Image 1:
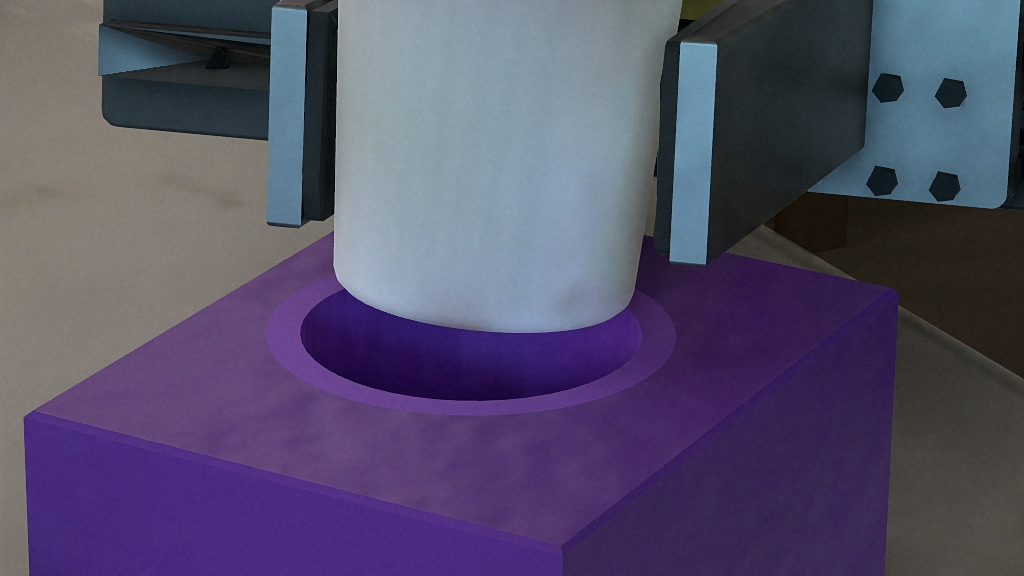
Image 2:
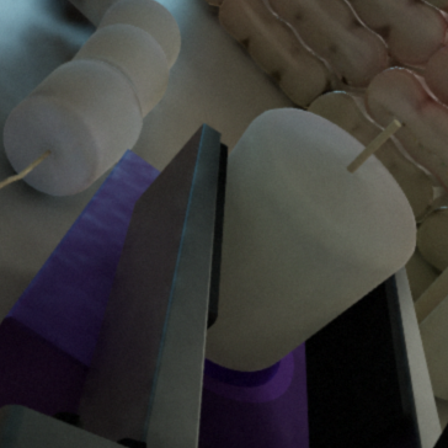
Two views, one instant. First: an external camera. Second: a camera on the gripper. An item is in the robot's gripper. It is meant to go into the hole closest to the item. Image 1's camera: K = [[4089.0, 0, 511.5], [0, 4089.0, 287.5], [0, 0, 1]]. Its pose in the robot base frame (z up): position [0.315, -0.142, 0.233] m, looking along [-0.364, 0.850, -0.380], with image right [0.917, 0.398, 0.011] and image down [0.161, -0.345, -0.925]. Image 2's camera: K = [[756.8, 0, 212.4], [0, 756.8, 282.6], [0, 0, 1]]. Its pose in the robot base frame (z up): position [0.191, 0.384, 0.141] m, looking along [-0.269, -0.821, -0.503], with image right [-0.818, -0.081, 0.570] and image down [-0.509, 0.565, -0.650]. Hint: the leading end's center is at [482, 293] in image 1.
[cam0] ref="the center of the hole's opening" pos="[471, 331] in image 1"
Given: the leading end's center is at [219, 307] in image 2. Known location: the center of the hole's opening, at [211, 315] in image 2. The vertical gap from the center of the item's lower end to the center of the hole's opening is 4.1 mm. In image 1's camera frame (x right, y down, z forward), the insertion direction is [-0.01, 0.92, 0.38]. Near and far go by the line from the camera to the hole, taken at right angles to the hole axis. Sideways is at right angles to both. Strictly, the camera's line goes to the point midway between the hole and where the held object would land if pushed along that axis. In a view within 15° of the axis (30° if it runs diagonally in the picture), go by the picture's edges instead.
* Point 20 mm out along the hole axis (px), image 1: [472, 167]
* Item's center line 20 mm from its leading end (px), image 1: [498, 123]
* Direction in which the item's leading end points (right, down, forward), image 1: [-0.09, 0.96, 0.27]
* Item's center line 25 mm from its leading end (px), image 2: [286, 236]
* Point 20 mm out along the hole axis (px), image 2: [265, 255]
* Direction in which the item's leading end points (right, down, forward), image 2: [-0.53, 0.58, 0.62]
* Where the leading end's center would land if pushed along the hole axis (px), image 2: [208, 319]
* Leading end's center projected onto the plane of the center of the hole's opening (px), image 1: [481, 326]

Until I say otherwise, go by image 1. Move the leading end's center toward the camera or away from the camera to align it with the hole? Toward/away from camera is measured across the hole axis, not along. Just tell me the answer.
Toward

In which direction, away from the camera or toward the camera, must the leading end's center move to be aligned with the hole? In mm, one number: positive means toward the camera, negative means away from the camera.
+1.4

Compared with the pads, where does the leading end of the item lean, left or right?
Left

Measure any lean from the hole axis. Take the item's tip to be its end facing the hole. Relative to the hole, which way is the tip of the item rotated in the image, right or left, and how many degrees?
Left, 5 degrees

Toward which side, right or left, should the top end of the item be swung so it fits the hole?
left

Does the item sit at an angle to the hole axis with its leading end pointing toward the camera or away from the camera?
Toward

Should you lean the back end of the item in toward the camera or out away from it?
toward

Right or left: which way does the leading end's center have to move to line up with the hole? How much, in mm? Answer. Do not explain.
1.2 mm left

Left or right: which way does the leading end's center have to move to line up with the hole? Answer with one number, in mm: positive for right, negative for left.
-1.2

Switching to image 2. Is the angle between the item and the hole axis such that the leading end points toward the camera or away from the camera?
Away
